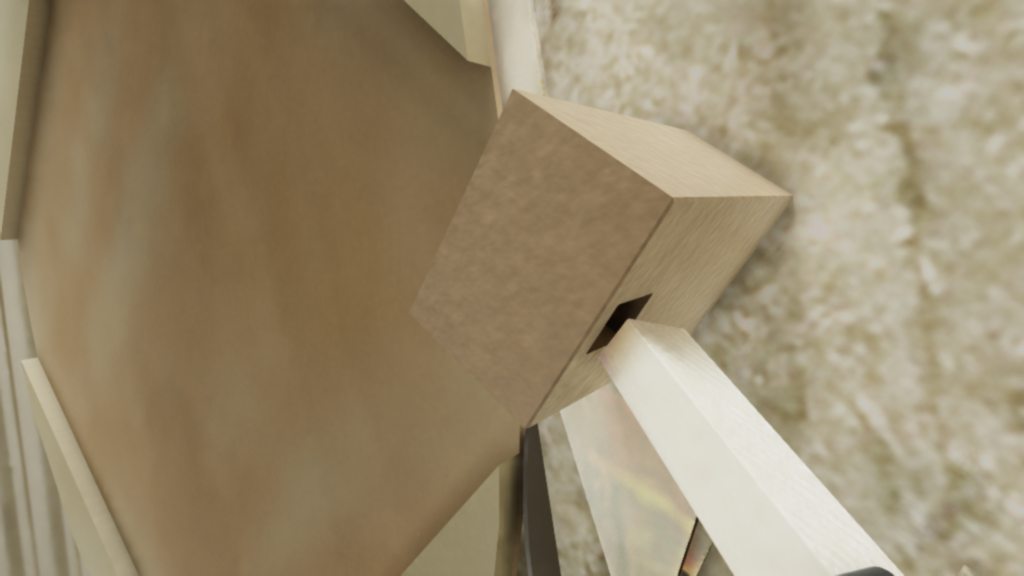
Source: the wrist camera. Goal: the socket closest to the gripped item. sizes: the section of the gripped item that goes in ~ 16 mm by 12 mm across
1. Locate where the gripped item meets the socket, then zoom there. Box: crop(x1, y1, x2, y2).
crop(520, 226, 870, 576)
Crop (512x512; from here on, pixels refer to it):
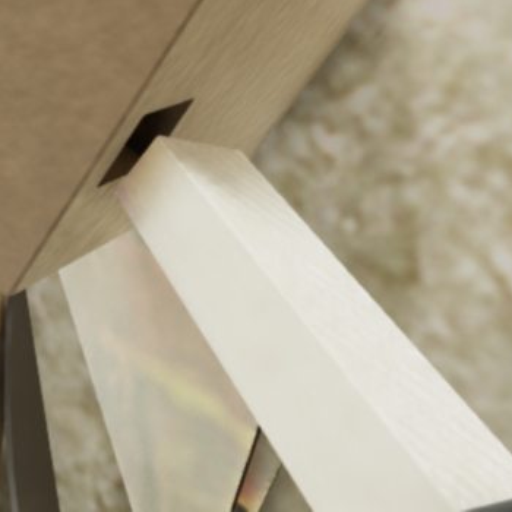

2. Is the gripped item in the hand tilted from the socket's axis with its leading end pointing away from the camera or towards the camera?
away

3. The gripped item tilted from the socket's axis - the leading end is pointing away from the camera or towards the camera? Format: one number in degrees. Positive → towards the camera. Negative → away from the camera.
-25

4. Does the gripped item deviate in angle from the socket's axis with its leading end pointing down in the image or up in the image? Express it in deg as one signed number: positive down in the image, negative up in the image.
-12

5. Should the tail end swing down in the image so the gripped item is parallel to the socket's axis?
no

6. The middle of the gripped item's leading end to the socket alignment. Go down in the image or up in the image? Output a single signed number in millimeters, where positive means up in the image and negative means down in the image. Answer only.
0.4

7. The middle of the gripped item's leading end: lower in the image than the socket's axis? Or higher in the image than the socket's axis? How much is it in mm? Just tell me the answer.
lower, 0.4 mm

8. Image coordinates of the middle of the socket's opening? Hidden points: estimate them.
[147, 141]

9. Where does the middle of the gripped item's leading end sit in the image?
[176, 169]

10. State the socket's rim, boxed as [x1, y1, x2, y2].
[95, 97, 195, 188]

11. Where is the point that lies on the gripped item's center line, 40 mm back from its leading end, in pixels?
[363, 425]

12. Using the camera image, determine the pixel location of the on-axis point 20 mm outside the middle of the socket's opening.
[263, 237]

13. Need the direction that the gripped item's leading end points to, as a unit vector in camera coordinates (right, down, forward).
[-0.33, -0.60, 0.72]

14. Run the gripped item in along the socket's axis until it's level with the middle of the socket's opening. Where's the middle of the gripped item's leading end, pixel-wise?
[145, 143]

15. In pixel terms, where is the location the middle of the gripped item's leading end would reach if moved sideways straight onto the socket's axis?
[178, 166]
